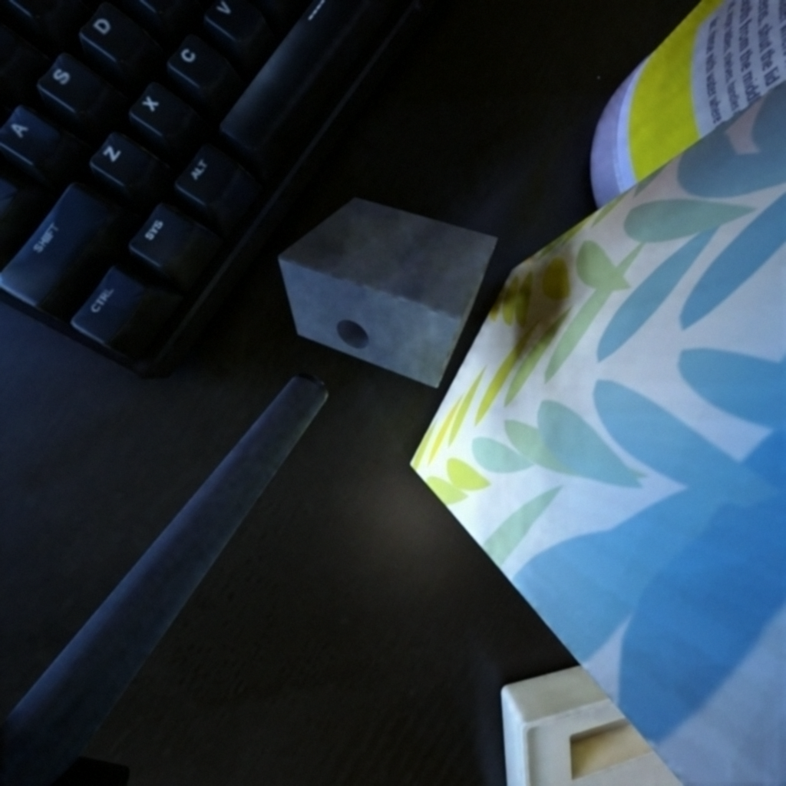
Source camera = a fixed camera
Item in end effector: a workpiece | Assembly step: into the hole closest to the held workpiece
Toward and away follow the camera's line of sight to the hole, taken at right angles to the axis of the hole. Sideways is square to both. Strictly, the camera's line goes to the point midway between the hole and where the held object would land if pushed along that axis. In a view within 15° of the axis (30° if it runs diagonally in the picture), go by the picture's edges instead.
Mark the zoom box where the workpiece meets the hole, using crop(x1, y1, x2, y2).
crop(210, 230, 460, 480)
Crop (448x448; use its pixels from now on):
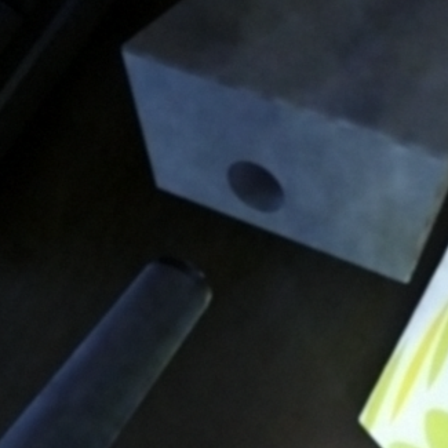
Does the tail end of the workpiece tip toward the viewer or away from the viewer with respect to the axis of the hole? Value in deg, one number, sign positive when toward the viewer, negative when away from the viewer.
4
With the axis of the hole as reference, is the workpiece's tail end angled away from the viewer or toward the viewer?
Toward
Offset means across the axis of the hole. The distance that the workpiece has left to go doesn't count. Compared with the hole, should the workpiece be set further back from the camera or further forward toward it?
Further back
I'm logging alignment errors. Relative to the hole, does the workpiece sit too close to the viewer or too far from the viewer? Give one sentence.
It sits too close to the viewer.
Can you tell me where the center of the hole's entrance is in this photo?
[255, 187]
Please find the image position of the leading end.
[191, 268]
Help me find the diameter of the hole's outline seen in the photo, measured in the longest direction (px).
66 px
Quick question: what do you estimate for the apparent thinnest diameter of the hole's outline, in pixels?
40 px
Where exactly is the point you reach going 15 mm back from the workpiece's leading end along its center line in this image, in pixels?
[119, 362]
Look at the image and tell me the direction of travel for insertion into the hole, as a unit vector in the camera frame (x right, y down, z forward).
[0.40, -0.73, 0.55]
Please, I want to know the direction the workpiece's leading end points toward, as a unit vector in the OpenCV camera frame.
[0.36, -0.71, 0.61]
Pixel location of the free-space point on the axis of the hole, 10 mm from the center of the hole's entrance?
[223, 230]
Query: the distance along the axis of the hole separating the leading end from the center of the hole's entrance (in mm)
20.8 mm
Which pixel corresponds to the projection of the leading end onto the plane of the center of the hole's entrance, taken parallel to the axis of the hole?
[267, 169]
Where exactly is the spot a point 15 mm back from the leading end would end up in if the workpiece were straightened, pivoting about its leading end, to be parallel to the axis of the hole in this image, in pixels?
[117, 364]
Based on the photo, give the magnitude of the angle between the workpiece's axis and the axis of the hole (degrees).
4 degrees
